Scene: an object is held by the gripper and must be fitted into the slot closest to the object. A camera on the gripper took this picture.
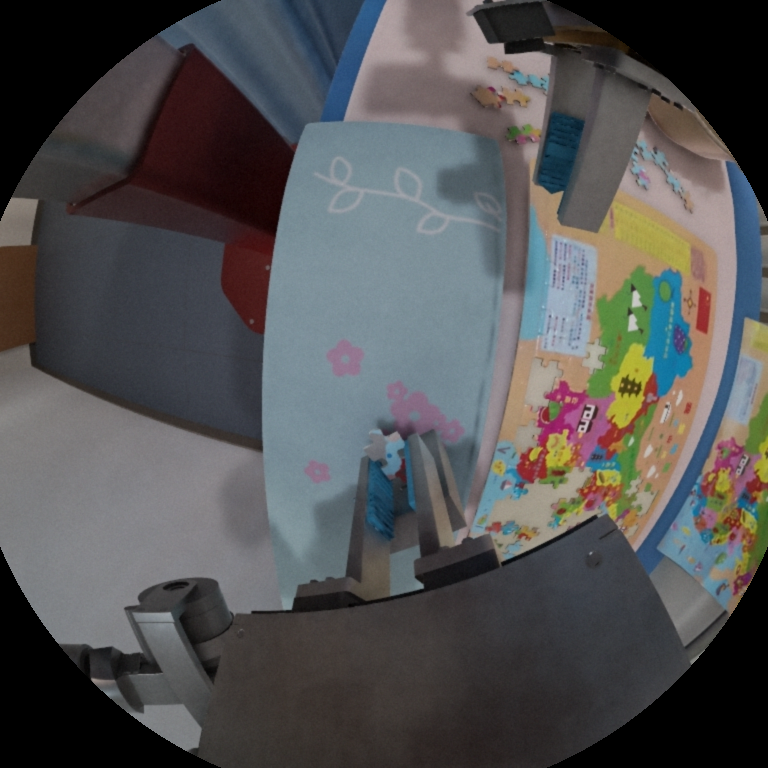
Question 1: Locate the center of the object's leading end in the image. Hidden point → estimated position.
(409, 481)
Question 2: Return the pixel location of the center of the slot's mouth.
(417, 481)
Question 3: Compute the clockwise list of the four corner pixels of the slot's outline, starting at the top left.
(400, 486), (434, 472), (434, 475), (400, 490)
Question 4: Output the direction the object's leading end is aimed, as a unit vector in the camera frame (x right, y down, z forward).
[0.51, 0.79, 0.34]
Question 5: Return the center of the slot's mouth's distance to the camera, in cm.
17.1 cm
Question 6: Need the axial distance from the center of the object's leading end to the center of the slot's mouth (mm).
1.3 mm
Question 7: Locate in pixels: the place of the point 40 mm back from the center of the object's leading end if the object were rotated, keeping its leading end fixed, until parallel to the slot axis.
(376, 426)
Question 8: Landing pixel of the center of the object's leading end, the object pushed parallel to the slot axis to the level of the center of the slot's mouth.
(410, 482)
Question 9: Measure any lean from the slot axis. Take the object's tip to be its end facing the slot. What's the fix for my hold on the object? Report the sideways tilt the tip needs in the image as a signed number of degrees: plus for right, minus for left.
-3°
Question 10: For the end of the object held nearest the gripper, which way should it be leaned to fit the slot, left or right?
right
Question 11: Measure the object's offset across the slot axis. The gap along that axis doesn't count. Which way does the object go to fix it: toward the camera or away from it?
Toward the camera, 2.6 mm.
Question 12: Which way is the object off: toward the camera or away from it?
Away from the camera, 2.6 mm.
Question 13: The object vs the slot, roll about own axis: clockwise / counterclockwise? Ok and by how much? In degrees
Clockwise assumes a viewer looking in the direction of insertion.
0 degrees
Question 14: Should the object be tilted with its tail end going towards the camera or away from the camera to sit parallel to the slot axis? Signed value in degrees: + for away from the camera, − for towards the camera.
8
